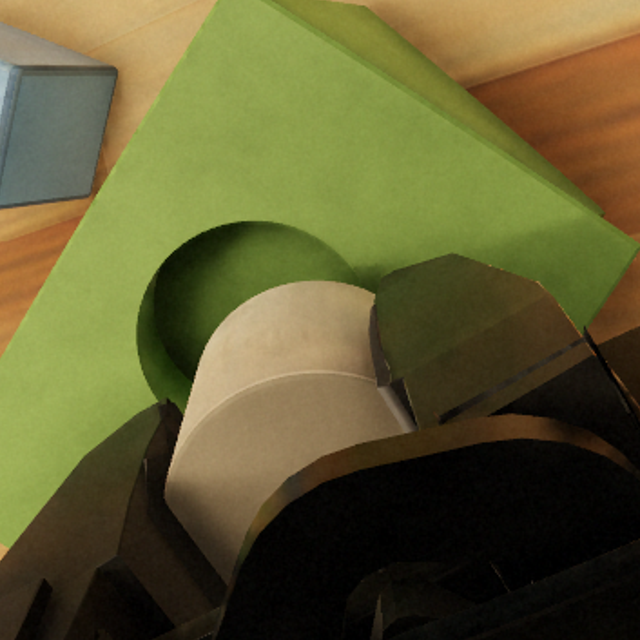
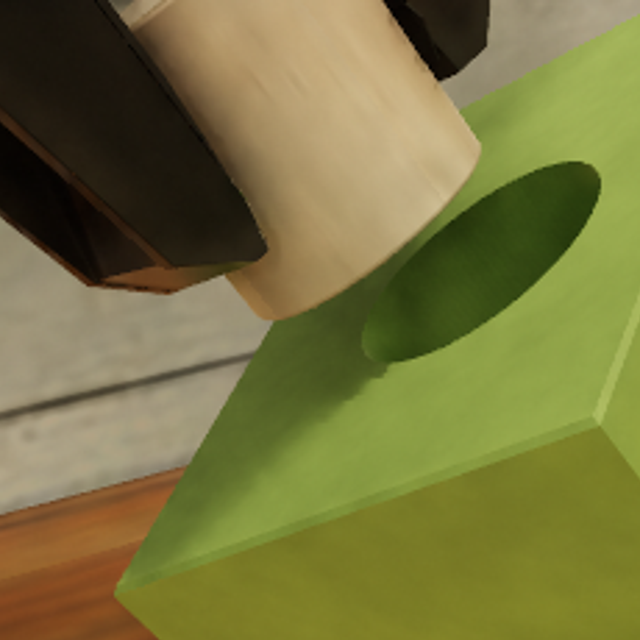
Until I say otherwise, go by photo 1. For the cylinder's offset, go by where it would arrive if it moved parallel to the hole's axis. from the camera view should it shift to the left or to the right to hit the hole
to the left
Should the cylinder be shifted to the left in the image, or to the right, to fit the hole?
It should be shifted to the left.
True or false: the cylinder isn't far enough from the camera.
False
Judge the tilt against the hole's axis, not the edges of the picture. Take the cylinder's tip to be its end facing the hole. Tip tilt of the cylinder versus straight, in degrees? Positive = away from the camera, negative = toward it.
-4°
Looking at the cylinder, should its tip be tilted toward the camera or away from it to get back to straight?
away
